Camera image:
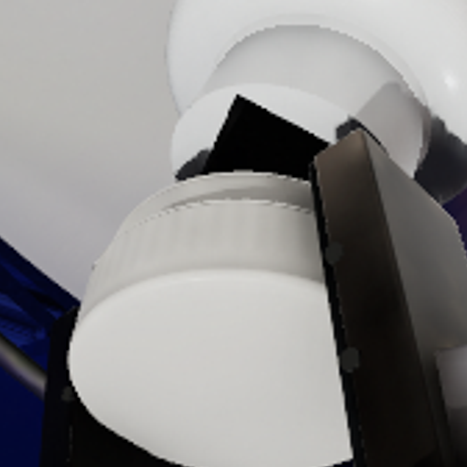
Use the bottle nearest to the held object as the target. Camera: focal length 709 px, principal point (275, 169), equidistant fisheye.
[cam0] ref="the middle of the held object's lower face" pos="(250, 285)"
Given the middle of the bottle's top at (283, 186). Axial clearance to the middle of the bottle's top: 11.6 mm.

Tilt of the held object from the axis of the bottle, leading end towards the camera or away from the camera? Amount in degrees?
9° away
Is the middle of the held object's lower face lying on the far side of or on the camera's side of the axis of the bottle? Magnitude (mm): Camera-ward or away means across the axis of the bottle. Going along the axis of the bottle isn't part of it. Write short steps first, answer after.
Leading end at (250, 285), bottle at (283, 186)
Gap along the axis ≈ 11.6 mm
Pushed straight on, it lands at (279, 222)
Its miss has a component of 33.8 px away from the camera
Scale that way ≈ 5.07 px/mm
Offset = 33.8 / 5.07 = 6.7 mm
So: 6.7 mm to the far side
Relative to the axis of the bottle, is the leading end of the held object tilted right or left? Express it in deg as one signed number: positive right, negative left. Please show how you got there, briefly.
Leading end at (250, 285)
10 mm back along its center line: (245, 347)
If it were straight, that would be at (222, 347)
The difference has a component of 21.2 px right
At about 8.54 px/mm, that's 21.2 / 8.54 = 2.5 mm
Its rear end leans asin(2.5 / 10) = 14° that way, so its leading end points left
So: -14
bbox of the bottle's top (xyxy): [172, 83, 404, 270]
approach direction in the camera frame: [0.31, -0.64, 0.71]
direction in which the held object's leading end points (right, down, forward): [0.03, -0.61, 0.79]
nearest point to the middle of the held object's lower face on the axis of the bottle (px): (253, 250)
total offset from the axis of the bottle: 6.8 mm
